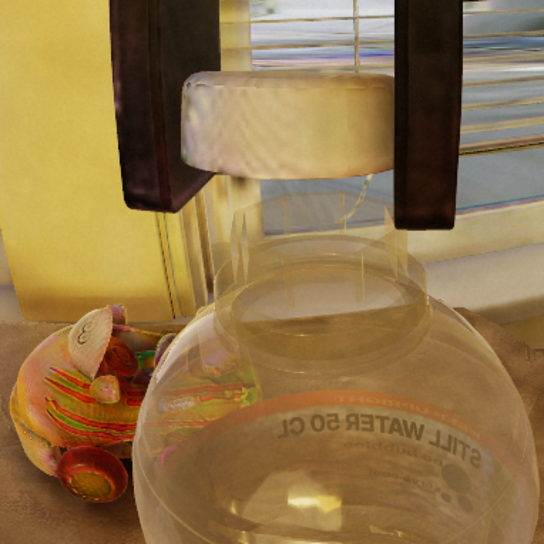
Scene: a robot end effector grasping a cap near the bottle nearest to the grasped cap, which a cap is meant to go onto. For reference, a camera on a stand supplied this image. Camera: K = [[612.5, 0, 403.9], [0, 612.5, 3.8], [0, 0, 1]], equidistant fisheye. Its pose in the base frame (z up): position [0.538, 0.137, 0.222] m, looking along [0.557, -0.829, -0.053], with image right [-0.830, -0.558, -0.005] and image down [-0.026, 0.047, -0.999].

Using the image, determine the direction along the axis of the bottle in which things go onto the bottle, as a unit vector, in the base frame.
[0.00, 0.00, -1.00]
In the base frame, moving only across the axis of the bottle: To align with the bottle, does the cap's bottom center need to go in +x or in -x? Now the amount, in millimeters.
-x, 2.9 mm
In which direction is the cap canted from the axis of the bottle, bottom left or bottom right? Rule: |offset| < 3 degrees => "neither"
neither
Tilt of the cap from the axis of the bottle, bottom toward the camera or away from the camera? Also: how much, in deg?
Toward, 8 degrees
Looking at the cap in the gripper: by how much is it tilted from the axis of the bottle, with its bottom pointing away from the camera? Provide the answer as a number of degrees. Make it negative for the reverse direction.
-8
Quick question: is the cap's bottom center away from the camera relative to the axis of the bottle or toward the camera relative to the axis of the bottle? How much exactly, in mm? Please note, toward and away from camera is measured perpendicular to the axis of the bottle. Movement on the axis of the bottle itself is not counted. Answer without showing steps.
Away, 1.5 mm
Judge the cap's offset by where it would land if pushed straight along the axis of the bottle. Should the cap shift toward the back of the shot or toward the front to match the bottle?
Toward the front
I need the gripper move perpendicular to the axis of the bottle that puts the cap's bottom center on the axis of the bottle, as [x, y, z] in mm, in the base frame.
[-2.9, -0.8, 0.0]
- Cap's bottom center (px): (294, 158)
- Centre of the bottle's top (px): (317, 221)
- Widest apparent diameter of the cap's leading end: 226 px
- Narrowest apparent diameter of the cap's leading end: 38 px
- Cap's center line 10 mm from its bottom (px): (293, 81)
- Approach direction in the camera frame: [0.01, 1.00, 0.05]
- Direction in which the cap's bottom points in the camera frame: [0.00, 1.00, -0.09]
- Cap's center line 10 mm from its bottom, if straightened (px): (291, 83)
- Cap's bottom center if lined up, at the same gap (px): (314, 161)
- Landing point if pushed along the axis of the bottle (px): (297, 217)
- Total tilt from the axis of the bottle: 8 degrees
